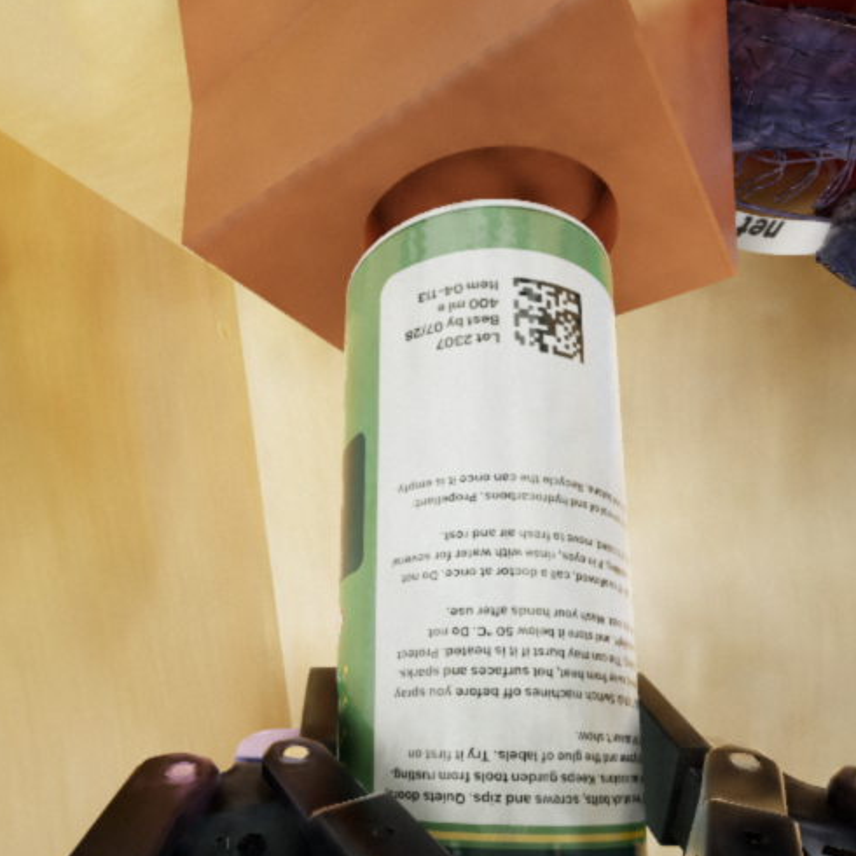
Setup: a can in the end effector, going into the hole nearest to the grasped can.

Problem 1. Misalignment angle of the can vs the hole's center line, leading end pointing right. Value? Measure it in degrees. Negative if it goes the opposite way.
-1.3
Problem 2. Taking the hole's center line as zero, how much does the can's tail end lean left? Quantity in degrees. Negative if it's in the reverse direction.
-1.3
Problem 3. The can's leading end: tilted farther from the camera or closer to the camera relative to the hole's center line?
Farther
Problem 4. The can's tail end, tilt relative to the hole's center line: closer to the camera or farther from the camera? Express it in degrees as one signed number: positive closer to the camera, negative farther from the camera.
3.2
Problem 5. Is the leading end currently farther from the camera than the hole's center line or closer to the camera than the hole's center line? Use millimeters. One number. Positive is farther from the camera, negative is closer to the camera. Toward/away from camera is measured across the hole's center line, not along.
-11.0
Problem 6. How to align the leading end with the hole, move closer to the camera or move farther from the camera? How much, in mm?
Farther, 11.0 mm
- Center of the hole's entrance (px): (485, 247)
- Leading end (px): (474, 295)
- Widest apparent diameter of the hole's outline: 260 px
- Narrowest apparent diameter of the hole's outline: 170 px
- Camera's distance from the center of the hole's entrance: 21.7 cm
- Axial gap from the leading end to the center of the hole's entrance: 20.9 mm
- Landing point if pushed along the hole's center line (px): (475, 220)
